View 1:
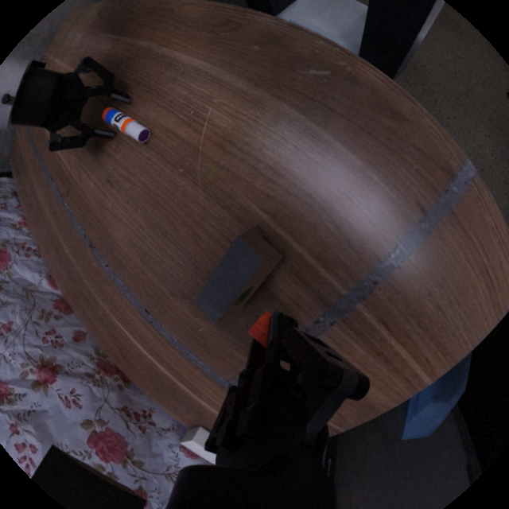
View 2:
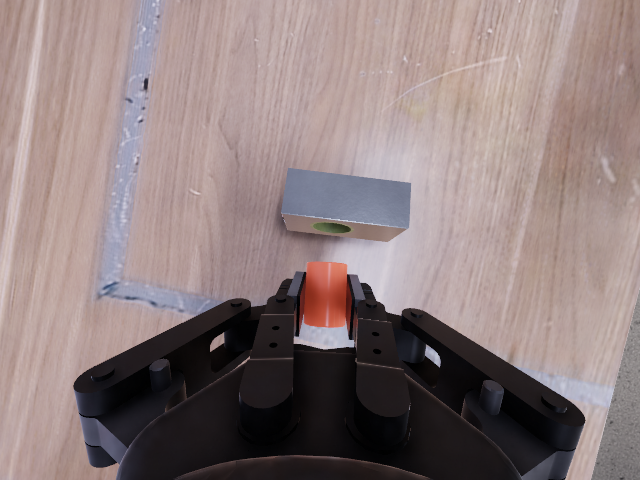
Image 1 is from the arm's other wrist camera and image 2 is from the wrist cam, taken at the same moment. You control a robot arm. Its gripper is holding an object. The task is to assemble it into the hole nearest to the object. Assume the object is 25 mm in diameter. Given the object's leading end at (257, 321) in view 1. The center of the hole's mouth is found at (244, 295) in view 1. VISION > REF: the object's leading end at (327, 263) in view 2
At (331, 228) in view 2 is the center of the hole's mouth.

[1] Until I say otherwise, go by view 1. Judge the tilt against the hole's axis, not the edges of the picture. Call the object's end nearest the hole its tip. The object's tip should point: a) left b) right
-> b

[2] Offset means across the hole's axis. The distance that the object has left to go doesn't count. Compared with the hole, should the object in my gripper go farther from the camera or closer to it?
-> It should go farther from the camera.

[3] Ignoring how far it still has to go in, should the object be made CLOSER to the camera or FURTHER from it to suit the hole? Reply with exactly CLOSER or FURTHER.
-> FURTHER
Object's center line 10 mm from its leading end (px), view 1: (266, 329)
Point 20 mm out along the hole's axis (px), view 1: (260, 310)
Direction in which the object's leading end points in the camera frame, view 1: [-0.74, -0.60, 0.31]
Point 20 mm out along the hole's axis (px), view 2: (328, 256)
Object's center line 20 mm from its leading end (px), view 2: (325, 297)
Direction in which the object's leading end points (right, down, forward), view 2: [0.05, -0.98, 0.18]
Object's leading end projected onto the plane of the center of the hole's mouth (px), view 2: (331, 222)
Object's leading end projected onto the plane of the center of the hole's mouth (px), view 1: (236, 300)
